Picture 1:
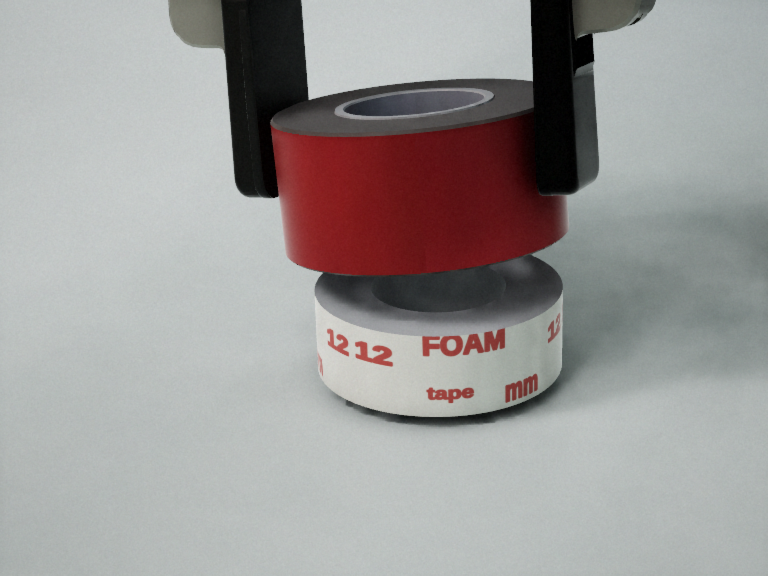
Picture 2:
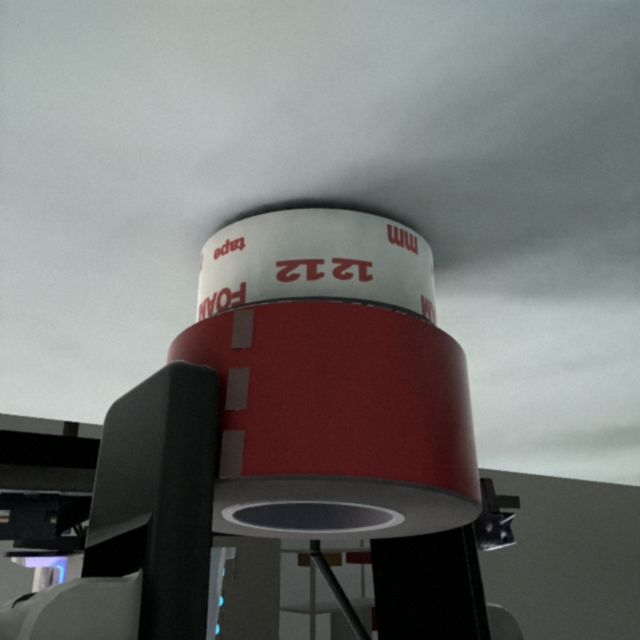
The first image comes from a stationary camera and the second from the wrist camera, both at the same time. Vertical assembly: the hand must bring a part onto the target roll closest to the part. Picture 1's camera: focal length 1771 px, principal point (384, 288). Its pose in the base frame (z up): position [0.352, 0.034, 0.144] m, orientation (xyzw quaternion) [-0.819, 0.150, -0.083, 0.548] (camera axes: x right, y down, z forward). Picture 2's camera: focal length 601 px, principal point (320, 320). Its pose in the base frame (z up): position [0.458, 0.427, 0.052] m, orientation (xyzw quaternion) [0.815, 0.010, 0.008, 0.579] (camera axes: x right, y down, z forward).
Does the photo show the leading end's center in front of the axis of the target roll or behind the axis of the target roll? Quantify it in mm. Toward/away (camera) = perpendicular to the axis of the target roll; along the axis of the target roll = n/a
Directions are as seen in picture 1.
Behind, 5.0 mm

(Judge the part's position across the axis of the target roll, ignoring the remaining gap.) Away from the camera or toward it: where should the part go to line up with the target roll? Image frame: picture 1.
Toward it

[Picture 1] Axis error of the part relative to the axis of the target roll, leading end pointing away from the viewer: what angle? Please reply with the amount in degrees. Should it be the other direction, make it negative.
-7

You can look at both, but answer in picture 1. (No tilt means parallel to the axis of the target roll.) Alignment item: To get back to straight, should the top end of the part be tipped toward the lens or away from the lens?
The top end should be tipped 7° toward the lens.

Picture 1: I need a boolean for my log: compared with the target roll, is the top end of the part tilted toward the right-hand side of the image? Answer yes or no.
no

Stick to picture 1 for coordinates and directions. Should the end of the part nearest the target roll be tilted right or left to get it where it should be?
left

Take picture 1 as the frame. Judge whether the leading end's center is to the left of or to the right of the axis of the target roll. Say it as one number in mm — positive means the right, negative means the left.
-2.2
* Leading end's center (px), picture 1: (425, 238)
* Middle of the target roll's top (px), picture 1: (438, 285)
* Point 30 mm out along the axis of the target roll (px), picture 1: (435, 130)
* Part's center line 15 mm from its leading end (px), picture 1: (418, 159)
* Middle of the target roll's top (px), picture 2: (316, 340)
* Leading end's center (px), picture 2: (316, 370)
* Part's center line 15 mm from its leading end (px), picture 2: (314, 452)
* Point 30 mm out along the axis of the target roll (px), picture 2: (316, 502)
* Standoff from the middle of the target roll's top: 7.4 mm
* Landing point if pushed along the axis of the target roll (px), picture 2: (316, 331)
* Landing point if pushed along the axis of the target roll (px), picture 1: (426, 275)

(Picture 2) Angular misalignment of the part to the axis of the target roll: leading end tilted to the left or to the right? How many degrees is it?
Right, 1°
